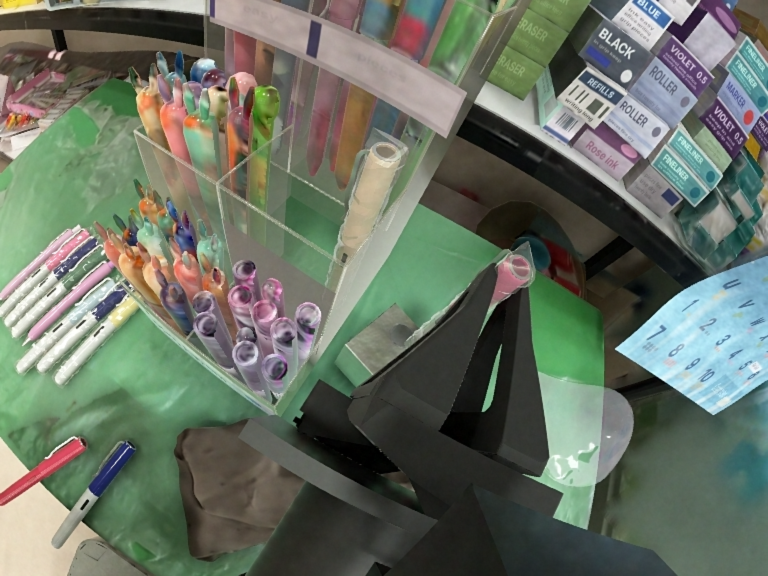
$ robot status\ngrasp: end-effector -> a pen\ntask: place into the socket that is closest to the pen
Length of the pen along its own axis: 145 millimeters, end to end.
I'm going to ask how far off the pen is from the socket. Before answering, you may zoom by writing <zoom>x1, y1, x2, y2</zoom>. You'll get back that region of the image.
<zoom>360, 310, 460, 410</zoom>
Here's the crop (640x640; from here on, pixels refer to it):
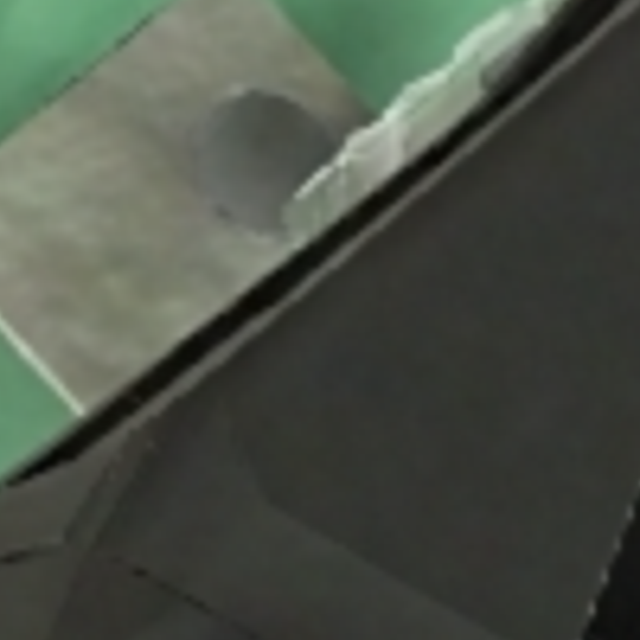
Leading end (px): (349, 230)
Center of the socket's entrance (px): (267, 162)
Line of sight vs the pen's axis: 22 degrees
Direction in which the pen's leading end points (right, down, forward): [-0.22, 0.37, 0.90]
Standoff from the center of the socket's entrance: 1 mm
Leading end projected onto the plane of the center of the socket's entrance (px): (347, 232)
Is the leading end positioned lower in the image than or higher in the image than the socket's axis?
Lower
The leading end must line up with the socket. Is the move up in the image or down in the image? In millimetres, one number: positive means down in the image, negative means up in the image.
-8
